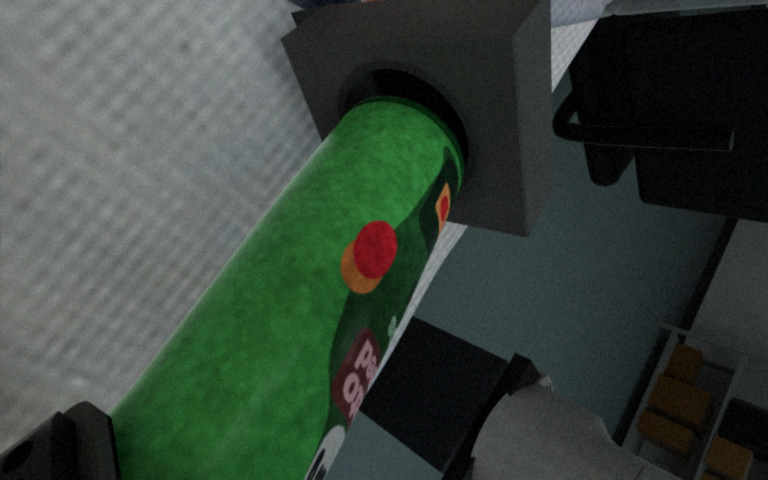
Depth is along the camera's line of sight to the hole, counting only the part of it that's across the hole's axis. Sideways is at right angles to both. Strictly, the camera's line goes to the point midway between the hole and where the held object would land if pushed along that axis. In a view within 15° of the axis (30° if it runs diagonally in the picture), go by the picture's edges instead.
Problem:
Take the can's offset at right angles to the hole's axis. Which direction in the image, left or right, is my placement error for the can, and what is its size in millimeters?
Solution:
Right, 5 mm
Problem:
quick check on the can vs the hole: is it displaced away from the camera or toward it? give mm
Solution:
away from the camera, 8 mm
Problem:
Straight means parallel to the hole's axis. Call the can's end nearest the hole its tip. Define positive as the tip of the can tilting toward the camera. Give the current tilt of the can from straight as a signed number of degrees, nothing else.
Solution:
-8
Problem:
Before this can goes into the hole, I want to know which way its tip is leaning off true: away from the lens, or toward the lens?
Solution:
Away from the lens
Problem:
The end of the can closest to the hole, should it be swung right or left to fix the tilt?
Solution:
It should be swung right.
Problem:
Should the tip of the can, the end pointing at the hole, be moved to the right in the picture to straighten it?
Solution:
Yes
